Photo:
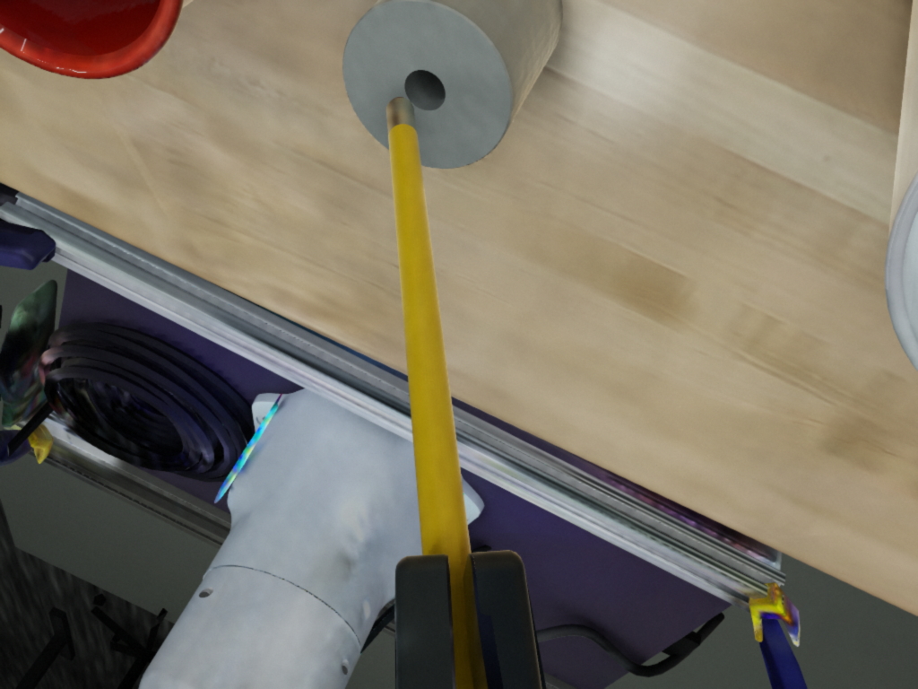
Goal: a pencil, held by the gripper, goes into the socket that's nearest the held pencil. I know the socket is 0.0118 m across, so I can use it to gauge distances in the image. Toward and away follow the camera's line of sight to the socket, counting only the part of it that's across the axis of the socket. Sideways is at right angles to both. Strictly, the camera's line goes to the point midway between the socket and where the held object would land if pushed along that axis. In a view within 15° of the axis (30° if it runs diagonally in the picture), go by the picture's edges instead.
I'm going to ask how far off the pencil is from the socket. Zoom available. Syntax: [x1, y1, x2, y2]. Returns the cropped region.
[300, 40, 460, 200]
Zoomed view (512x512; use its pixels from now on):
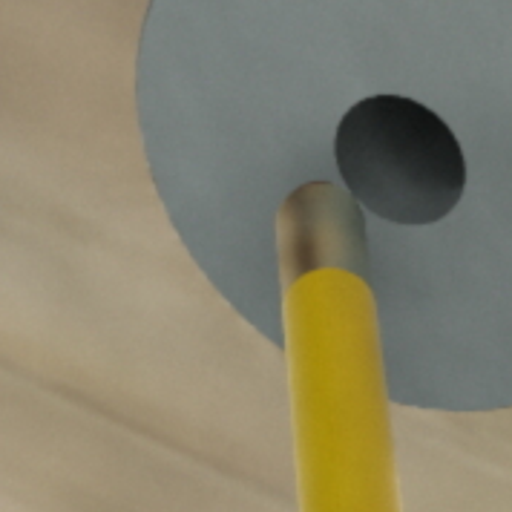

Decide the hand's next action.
Swing the pencil's back end 20° to the left and 16° further from the camera, pivoting on its leading end. Shift the pencil 2.7 mm to the right. Then slide it straight in.

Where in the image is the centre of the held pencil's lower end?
[318, 211]

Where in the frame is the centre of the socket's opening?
[399, 161]

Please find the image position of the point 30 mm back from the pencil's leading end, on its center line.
[340, 418]

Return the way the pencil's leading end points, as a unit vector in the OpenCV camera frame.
[-0.10, -0.70, 0.70]

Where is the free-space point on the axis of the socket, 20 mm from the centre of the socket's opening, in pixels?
[309, 280]

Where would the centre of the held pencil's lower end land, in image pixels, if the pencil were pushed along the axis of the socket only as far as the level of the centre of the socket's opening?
[378, 135]

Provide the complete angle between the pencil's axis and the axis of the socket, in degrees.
25°
